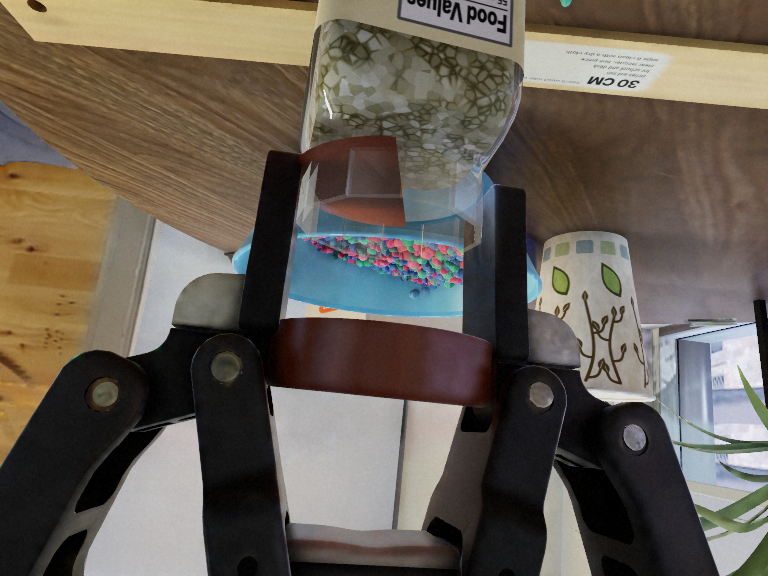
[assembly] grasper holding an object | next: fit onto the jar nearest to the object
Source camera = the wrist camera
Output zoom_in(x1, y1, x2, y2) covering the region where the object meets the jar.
zoom_in(230, 130, 580, 480)
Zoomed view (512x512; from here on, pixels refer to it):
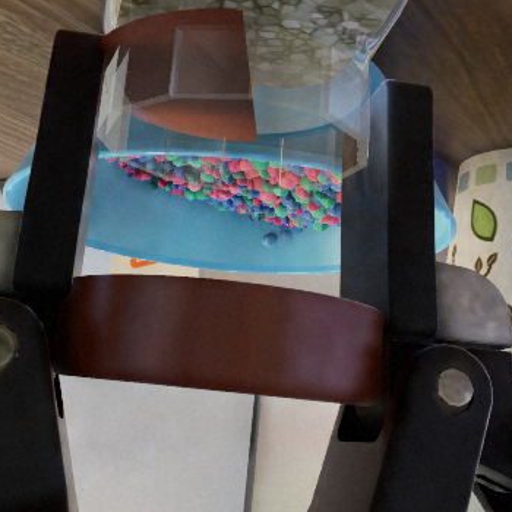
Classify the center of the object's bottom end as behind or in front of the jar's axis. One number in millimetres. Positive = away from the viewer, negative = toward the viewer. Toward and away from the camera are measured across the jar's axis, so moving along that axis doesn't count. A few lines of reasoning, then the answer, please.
Leading end at x=221, y=301, jar at x=233, y=150
Gap along the axis ≈ 21.3 mm
Pushed straight on, it lands at x=233, y=158
Its miss has a component of 8.0 px away from the viewer
Scale that way ≈ 2.36 px/mm
Offset = 8.0 / 2.36 = 3.4 mm
Final answer: 3.4
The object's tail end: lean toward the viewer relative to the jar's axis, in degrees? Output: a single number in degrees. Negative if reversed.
-2
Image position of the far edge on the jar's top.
x=230, y=190
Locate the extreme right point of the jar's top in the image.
x=369, y=161
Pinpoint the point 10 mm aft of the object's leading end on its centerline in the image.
x=214, y=373
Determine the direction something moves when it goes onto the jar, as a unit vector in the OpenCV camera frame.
[0.08, -0.97, 0.24]
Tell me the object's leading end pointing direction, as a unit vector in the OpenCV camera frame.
[0.09, -0.97, 0.21]
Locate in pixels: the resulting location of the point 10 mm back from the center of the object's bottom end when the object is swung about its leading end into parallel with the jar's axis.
x=214, y=373
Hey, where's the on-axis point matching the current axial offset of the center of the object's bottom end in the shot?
x=221, y=297
